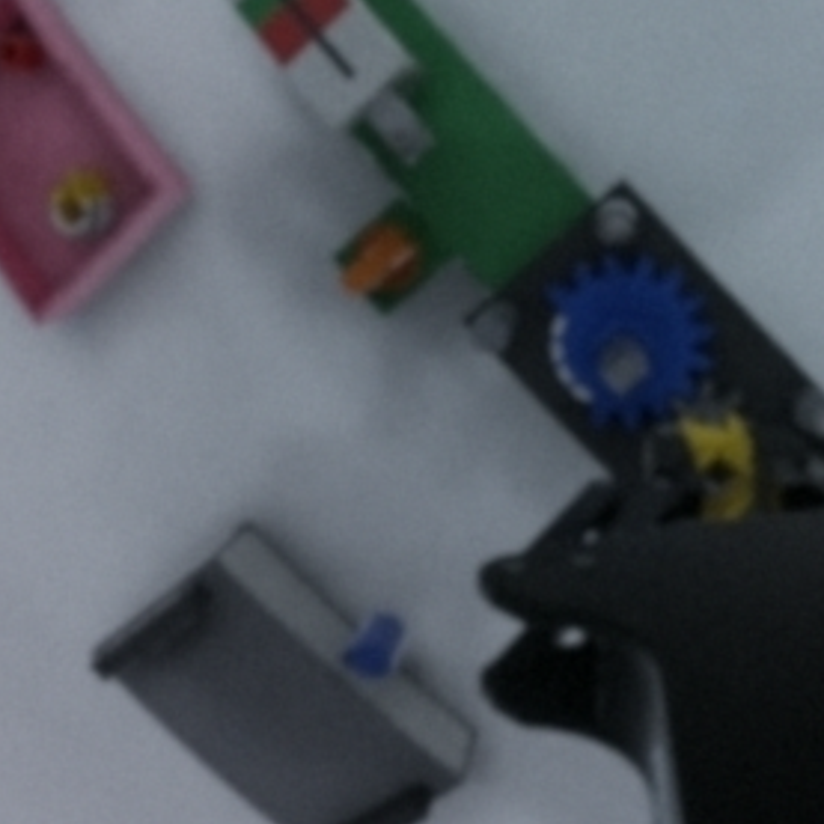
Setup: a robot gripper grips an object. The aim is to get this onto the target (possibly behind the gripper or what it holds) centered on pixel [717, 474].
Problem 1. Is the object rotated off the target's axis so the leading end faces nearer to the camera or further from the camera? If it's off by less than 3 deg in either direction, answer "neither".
Further
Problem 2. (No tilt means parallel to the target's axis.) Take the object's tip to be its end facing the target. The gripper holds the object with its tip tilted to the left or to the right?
The tip is tilted to the left.
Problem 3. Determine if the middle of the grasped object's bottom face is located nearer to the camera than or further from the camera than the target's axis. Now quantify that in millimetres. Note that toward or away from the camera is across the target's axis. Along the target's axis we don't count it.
Nearer, 2 mm
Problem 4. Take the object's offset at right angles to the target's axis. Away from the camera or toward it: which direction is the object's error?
Toward the camera.
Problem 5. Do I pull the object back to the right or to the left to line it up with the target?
right
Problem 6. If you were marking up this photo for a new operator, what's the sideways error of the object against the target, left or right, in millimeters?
Left, 2 mm
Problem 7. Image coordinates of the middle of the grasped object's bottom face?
[710, 473]
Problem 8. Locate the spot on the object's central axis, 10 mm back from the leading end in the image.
[717, 481]
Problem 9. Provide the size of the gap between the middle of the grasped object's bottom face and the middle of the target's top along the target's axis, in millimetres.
4 mm
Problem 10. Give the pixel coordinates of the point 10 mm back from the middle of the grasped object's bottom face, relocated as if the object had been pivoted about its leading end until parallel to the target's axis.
[714, 489]
